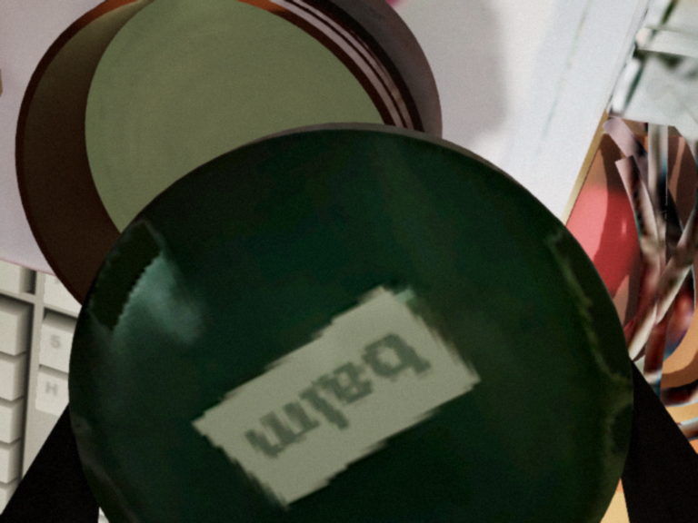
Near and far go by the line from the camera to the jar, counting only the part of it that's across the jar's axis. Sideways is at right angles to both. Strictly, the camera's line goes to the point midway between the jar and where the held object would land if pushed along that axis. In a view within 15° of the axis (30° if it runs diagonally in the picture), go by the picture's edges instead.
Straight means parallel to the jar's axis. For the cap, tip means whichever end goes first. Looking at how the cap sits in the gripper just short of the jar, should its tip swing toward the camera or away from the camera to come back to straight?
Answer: Its tip should swing 13° toward the camera.

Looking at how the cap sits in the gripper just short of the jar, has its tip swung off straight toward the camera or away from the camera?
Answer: Its tip has swung 13° away from the camera.

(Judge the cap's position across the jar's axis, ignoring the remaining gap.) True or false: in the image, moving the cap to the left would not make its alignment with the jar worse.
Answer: True

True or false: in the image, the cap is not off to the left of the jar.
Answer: True

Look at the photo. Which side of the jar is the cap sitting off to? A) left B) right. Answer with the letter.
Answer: B

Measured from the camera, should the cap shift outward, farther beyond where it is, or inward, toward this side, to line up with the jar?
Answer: Inward

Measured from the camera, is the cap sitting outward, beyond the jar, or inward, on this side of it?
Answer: Outward
